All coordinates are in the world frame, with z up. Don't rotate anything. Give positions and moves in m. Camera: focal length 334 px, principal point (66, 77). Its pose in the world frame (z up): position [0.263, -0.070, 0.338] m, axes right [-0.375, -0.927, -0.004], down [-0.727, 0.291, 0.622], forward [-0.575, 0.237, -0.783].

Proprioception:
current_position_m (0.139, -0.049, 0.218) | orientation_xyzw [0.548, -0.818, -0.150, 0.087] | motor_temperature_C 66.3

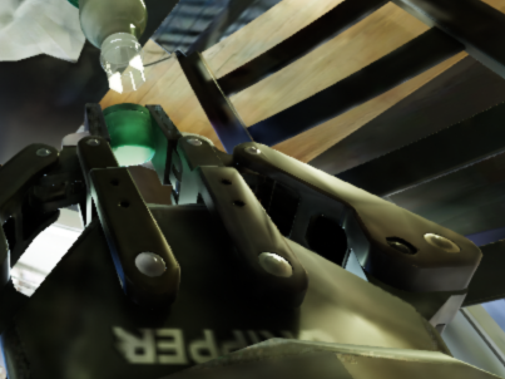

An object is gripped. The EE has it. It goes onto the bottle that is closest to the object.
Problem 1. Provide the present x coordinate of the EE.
0.139
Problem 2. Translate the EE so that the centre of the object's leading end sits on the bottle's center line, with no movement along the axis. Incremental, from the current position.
(0.001, -0.005, 0.000)
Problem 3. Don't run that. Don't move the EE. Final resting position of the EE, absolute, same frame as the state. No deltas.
(0.139, -0.049, 0.218)
